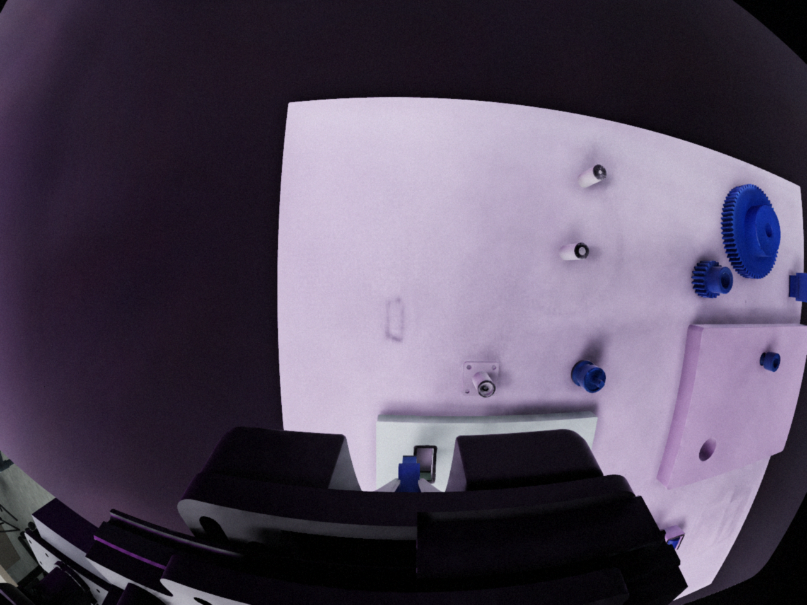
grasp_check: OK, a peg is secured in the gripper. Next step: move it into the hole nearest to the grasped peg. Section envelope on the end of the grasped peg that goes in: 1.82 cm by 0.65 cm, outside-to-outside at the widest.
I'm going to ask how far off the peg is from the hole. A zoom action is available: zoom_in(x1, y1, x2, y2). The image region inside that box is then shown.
zoom_in(360, 420, 460, 520)
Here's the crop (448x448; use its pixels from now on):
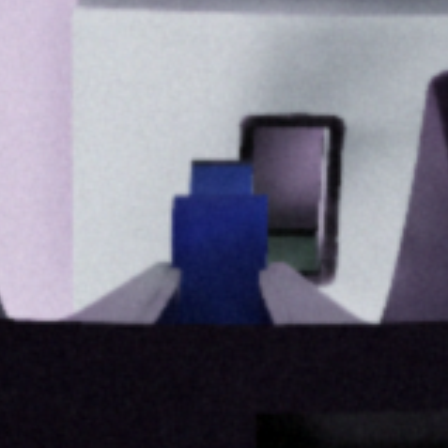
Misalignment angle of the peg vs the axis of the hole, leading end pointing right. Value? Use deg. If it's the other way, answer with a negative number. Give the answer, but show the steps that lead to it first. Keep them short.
Leading end at x=223, y=228
10 mm back along its center line: x=221, y=283
If it were straight, that would be at x=222, y=278
The difference has a component of 1.2 px left
At about 9.85 px/mm, that's 1.2 / 9.85 = 0.1 mm
Its tail end leans asin(0.1 / 10) = 1° that way, so its leading end points right
So: +1
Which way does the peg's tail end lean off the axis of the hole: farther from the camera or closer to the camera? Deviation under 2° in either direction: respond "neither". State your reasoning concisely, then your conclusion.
Leading end at x=223, y=228
10 mm back along its center line: x=221, y=283
If it were straight, that would be at x=222, y=278
The difference has a component of 5.3 px farther from the camera
At about 7.86 px/mm, that's 5.3 / 7.86 = 0.7 mm
Its tail end leans asin(0.7 / 10) = 4° that way, so its leading end points closer to the camera
So: Farther
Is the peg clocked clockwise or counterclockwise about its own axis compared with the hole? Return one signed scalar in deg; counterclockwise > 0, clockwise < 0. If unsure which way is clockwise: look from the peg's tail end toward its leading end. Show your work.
Across its leading end, its midline runs from x=192, y=228 to x=253, y=228
Matched to the hole, that would run from x=192, y=227 to x=253, y=229
So it's rolled about 2° counterclockwise
So: +2
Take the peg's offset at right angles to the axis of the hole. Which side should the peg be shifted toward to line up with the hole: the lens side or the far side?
the far side
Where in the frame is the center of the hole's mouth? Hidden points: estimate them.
x=288, y=203
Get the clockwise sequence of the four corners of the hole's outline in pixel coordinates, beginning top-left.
x=253, y=126, x=330, y=127, x=321, y=275, x=246, y=274
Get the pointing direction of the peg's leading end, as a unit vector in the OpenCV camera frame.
[0.03, -0.16, 0.99]
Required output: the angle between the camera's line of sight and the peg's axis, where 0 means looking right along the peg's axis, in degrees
36°
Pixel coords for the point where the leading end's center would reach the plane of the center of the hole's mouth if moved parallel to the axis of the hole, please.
x=223, y=184
